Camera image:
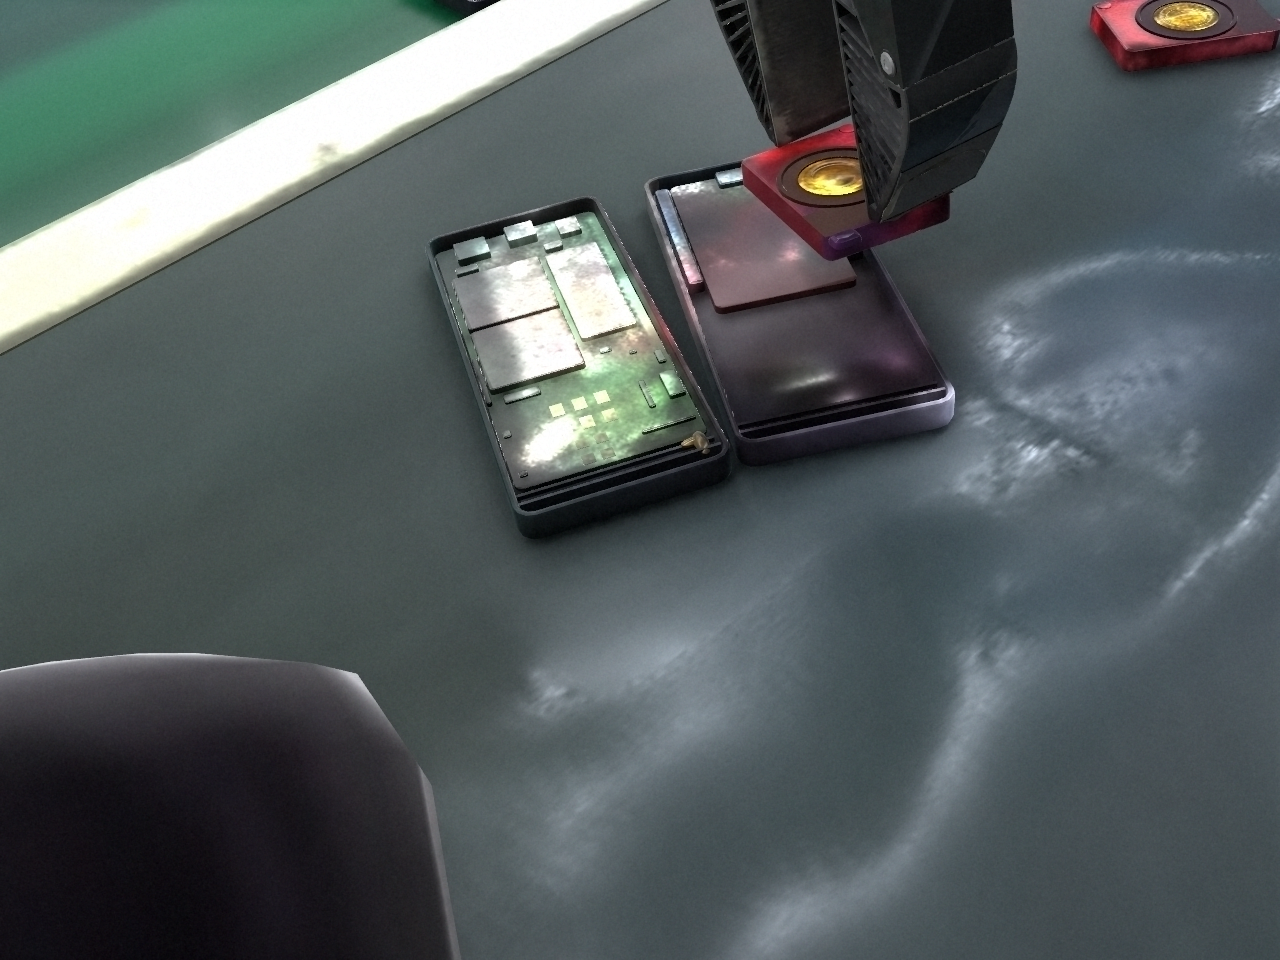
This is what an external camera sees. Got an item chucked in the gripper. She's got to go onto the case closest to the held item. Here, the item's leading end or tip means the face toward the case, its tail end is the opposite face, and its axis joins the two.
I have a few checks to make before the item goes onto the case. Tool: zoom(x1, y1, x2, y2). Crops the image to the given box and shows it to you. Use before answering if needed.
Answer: zoom(530, 20, 1250, 740)
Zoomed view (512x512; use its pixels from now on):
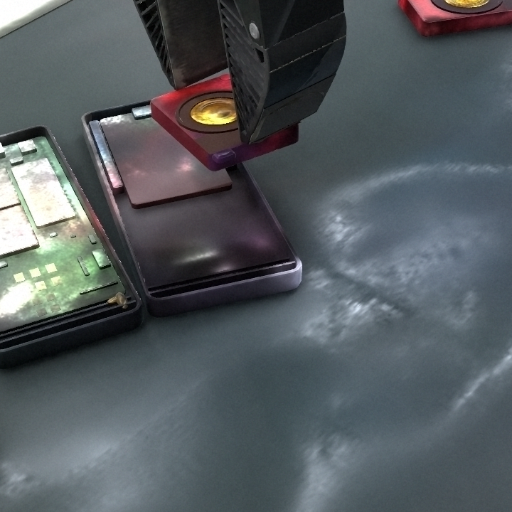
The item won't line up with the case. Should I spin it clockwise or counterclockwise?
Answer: Spin it 11.6° clockwise.
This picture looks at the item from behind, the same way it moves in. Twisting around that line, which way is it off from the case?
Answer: Counterclockwise.
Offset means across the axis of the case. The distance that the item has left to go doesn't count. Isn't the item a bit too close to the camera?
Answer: No
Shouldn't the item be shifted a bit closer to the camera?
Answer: Yes
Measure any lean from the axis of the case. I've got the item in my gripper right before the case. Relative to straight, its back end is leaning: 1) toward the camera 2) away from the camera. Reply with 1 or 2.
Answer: 2
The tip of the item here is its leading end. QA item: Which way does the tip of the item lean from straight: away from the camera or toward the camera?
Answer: The tip leans 4.4° toward the camera.
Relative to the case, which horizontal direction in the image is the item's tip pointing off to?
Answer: Right
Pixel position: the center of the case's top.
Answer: (179, 182)
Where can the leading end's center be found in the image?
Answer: (222, 128)
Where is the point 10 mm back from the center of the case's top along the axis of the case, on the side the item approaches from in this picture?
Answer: (178, 158)
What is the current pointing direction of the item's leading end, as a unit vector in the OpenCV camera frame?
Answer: [0.15, 0.75, 0.64]
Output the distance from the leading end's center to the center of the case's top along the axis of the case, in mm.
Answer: 16.2 mm
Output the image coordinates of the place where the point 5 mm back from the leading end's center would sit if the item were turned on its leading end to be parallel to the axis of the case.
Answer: (222, 116)
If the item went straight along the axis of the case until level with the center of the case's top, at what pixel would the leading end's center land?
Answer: (222, 167)
